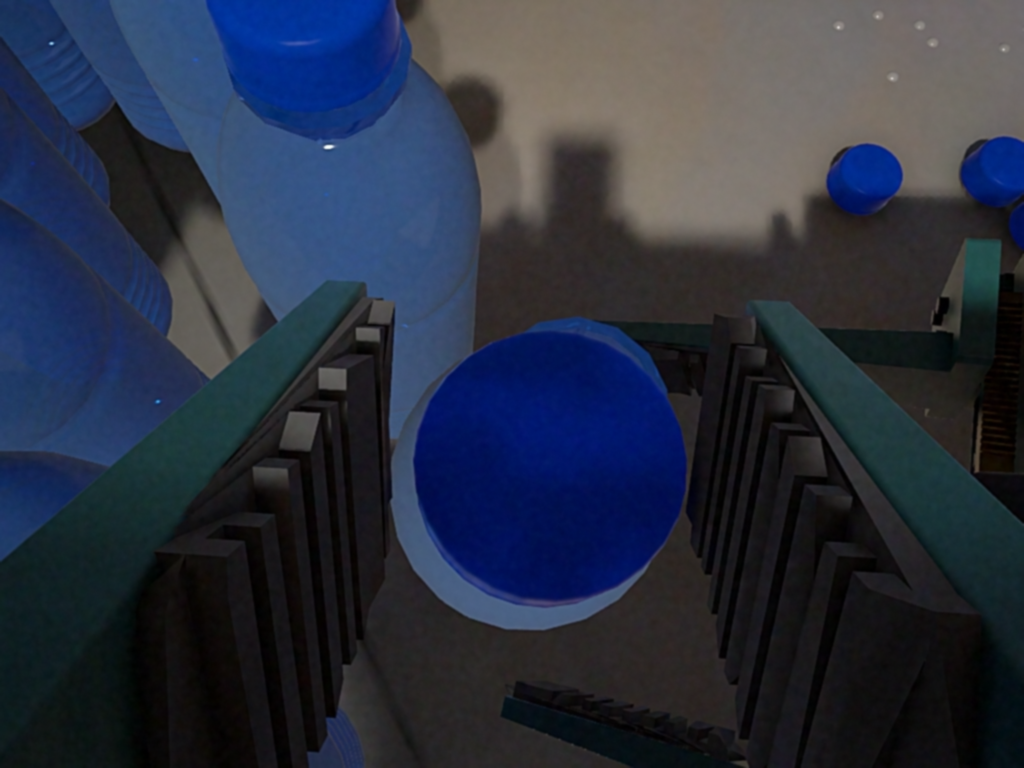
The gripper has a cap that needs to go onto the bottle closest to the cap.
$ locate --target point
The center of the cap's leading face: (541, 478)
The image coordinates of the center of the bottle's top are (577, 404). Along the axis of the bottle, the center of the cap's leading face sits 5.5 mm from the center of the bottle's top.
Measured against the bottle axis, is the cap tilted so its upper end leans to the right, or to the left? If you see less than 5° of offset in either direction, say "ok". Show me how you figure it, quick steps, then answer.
Lower end at (541, 478)
10 mm back along its center line: (549, 462)
If it were straight, that would be at (551, 462)
The difference has a component of 1.8 px to the left
At about 9.46 px/mm, that's 1.8 / 9.46 = 0.2 mm
Its upper end leans asin(0.2 / 10) = 1° that way, so its lower end points to the right
Answer: ok
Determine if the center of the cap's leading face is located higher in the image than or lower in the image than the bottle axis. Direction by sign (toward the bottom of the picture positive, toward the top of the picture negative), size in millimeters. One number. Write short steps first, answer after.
Lower end at (541, 478), bottle at (577, 404)
Gap along the axis ≈ 5.5 mm
Pushed straight on, it lands at (536, 486)
Its miss has a component of 82.5 px toward the bottom of the picture
Scale that way ≈ 7.73 px/mm
Offset = 82.5 / 7.73 = 10.7 mm
Answer: 10.7
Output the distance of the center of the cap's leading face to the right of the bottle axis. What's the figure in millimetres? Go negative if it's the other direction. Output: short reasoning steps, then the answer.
Lower end at (541, 478), bottle at (577, 404)
Gap along the axis ≈ 5.5 mm
Pushed straight on, it lands at (536, 486)
Its miss has a component of 42.2 px to the left
Scale that way ≈ 7.83 px/mm
Offset = 42.2 / 7.83 = 5.4 mm
Answer: -5.4
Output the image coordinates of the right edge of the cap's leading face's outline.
(664, 479)
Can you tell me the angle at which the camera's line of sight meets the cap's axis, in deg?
11
